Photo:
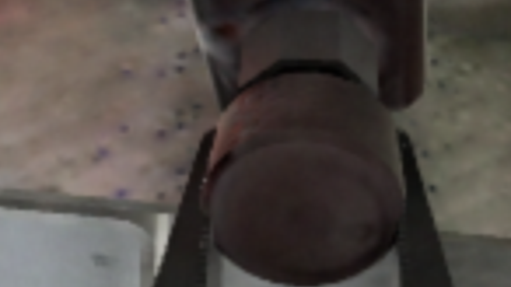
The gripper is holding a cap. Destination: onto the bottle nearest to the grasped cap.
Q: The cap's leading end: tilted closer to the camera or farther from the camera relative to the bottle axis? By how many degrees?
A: farther, 9.8 deg
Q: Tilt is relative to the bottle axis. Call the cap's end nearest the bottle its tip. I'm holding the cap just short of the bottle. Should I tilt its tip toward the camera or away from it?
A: Toward the camera.
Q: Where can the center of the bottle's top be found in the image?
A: x=307, y=112
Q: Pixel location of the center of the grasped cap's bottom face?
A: x=308, y=151
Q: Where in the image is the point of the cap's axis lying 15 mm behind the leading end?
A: x=305, y=218
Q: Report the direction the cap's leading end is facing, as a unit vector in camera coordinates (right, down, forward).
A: [0.01, -0.62, 0.78]
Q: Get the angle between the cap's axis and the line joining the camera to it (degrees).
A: 36.1 deg
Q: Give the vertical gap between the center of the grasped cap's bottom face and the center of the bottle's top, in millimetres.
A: 8 mm
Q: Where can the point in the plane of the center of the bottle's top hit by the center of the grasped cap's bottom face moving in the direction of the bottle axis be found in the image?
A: x=308, y=113
